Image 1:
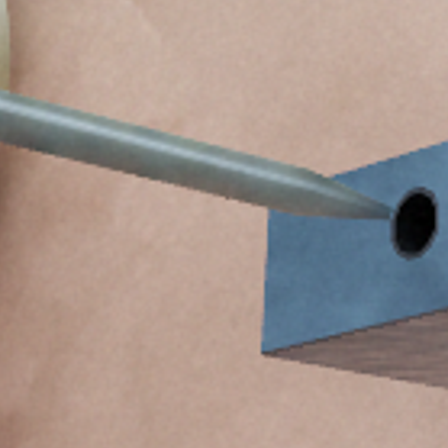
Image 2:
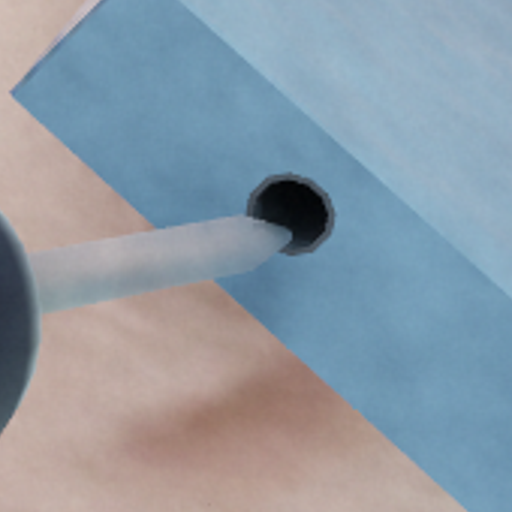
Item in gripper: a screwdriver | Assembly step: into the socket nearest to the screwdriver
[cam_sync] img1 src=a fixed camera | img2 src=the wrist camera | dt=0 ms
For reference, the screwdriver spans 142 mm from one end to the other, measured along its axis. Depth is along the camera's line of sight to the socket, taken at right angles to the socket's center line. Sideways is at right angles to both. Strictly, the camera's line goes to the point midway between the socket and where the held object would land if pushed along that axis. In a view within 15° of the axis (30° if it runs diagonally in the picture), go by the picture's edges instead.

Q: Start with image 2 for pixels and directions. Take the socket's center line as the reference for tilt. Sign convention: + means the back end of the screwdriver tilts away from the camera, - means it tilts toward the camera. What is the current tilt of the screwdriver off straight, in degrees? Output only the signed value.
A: -11

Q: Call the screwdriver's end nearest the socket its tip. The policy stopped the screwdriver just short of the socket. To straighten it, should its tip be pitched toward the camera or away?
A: Its tip should be pitched toward the camera.

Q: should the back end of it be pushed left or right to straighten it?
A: right
